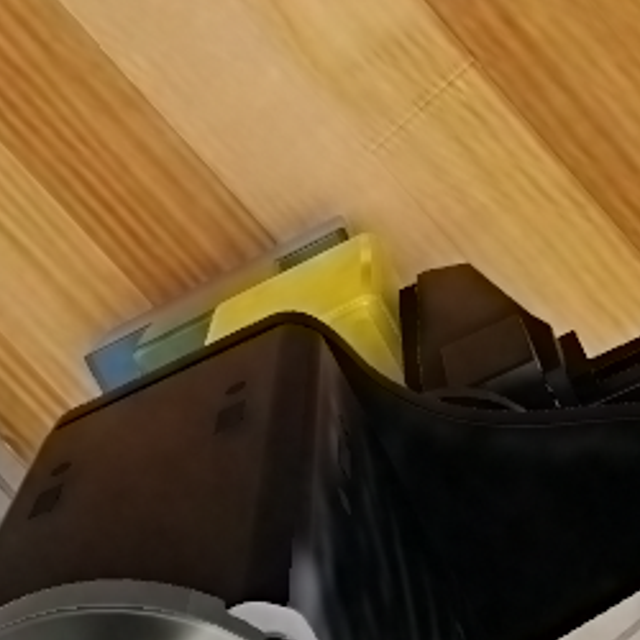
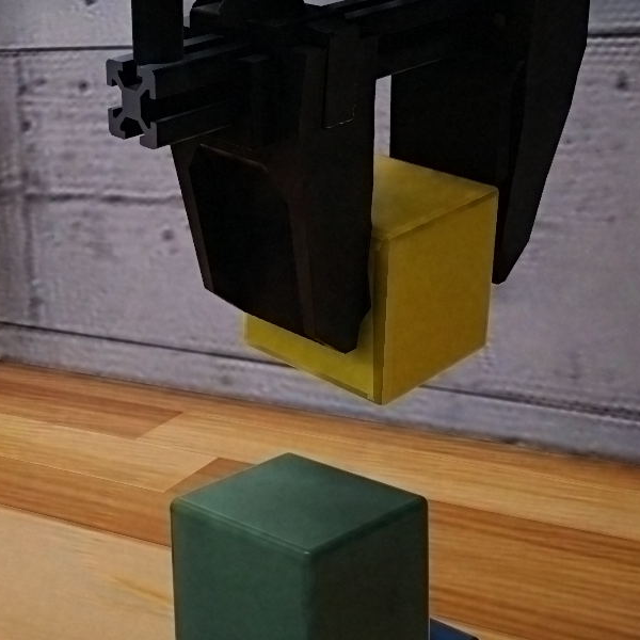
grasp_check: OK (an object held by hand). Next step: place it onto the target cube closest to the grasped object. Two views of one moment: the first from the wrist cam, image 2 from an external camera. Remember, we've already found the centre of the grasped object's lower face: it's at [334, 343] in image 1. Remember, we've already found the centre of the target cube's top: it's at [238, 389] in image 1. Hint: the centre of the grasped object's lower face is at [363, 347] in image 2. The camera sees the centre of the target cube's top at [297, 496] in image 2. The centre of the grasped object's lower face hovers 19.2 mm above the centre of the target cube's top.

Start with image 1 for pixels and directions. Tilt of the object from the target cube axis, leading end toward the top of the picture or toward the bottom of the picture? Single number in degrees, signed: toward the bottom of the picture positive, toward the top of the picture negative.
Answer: -11.8
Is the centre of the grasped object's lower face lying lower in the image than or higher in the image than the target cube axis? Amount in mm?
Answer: 12.4 mm higher
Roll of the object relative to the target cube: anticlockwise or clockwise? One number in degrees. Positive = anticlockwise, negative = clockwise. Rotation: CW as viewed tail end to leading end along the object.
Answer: 0.7
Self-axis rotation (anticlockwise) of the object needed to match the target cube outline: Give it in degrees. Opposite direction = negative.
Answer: -0.7
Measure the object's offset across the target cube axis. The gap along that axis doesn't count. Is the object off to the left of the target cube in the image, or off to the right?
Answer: It's off to the right.
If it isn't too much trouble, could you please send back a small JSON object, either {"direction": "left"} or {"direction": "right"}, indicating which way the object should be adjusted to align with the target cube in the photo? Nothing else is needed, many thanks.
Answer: {"direction": "left"}
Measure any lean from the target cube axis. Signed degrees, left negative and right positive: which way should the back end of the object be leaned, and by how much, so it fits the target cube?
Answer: +2.0°
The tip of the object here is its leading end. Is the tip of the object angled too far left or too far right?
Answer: Too far right
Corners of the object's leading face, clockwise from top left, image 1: [210, 306], [372, 225], [456, 378], [299, 453]
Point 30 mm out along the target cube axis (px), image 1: [225, 437]
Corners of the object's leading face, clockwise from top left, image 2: [237, 347], [349, 292], [491, 346], [380, 413]
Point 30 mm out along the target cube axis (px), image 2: [291, 313]
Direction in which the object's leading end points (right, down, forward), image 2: [0.04, 0.92, 0.39]
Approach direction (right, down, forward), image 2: [0.05, 0.98, 0.19]
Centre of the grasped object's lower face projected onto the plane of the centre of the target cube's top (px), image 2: [365, 454]
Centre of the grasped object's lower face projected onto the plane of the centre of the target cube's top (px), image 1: [332, 321]
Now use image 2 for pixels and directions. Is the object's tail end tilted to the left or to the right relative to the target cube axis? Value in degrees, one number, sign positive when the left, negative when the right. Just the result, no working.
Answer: -2.5
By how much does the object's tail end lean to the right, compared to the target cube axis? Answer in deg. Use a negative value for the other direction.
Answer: 2.5
